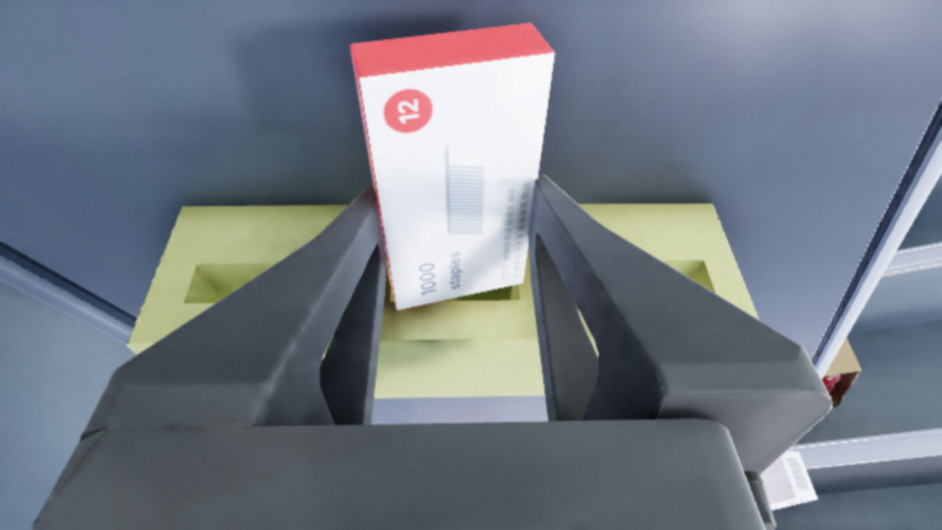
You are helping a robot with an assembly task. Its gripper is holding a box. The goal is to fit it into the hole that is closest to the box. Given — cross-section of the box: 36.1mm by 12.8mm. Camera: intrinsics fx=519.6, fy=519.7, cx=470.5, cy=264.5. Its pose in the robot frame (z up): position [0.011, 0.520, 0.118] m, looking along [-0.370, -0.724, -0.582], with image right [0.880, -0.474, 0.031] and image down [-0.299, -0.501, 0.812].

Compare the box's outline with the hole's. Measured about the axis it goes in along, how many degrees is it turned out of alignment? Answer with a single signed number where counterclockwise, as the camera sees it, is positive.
+14 degrees
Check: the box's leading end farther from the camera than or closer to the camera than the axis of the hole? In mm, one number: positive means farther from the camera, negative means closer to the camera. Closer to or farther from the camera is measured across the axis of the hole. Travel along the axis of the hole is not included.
-2.0
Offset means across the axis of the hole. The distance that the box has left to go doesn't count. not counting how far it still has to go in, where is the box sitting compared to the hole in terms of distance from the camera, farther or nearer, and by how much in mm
nearer, 2.0 mm
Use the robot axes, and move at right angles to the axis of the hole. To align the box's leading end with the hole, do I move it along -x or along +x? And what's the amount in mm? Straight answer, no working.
0.2 mm -x
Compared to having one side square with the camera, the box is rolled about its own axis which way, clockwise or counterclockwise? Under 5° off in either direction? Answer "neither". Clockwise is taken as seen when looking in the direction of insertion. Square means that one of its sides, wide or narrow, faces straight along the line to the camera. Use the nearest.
Counterclockwise
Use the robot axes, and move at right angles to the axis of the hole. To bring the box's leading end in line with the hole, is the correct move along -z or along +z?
-z
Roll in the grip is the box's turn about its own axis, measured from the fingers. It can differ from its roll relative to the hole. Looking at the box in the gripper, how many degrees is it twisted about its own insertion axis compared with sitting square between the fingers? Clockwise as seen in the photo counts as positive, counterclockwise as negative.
-14°
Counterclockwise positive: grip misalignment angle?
+14°
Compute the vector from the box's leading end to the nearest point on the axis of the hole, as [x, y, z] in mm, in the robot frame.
[-0.2, 0.1, -2.0]
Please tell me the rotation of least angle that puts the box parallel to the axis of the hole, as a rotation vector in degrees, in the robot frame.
[5, -3, -1]
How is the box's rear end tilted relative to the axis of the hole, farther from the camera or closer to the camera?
Farther
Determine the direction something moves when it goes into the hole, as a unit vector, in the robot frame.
[-0.50, -0.87, 0.00]
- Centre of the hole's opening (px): [455, 281]
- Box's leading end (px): [455, 279]
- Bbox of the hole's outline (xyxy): [389, 261, 520, 301]
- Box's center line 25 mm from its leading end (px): [454, 215]
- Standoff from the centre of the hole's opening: 3.6 mm
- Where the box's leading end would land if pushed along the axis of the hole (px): [455, 286]
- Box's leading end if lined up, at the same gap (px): [455, 273]
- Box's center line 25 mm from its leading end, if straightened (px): [455, 222]
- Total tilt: 5°
